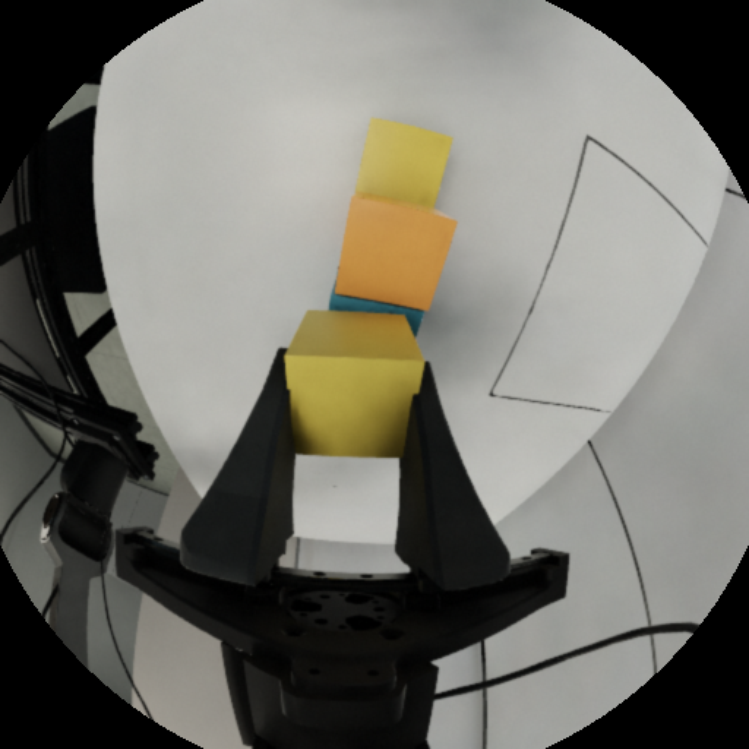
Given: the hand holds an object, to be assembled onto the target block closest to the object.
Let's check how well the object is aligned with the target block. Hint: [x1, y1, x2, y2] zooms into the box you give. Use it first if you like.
[240, 210, 480, 450]
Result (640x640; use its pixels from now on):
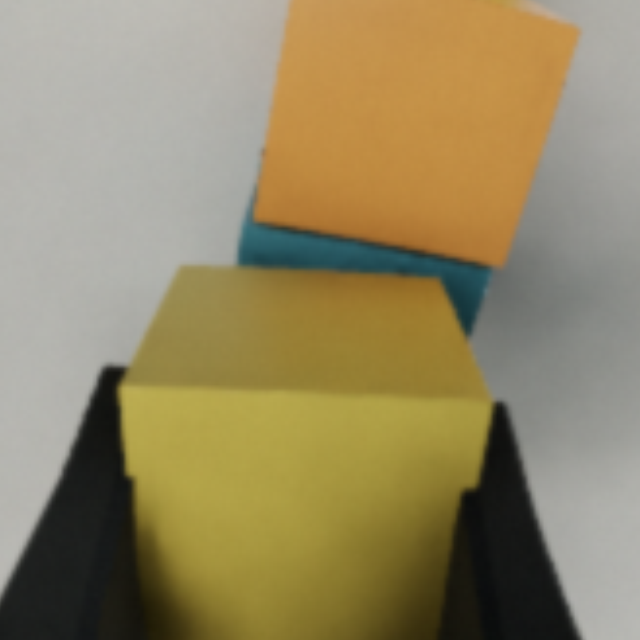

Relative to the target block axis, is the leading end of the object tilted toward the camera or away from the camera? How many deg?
away, 8.6 deg

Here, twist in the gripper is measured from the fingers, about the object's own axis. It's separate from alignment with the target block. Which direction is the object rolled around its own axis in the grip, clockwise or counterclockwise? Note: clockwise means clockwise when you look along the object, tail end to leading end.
counterclockwise

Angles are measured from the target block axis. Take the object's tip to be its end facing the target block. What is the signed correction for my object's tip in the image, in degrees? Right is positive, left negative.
1.9°

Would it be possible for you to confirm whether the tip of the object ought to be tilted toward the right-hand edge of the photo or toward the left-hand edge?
It ought to be tilted toward the right-hand edge.

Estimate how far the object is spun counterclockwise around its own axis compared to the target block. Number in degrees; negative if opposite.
7.0

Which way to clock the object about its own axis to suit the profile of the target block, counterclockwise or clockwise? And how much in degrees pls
clockwise, 7.0 deg

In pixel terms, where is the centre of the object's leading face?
[303, 386]

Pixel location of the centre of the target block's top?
[344, 352]

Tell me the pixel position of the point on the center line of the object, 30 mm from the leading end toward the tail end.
[300, 495]

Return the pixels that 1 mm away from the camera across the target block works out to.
5.0

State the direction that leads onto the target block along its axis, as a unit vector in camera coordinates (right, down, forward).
[-0.01, -0.64, 0.77]

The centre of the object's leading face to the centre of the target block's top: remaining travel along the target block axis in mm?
8 mm

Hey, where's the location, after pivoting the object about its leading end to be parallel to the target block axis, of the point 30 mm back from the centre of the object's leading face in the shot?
[292, 521]

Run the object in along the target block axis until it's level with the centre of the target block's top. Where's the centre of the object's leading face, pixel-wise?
[305, 360]
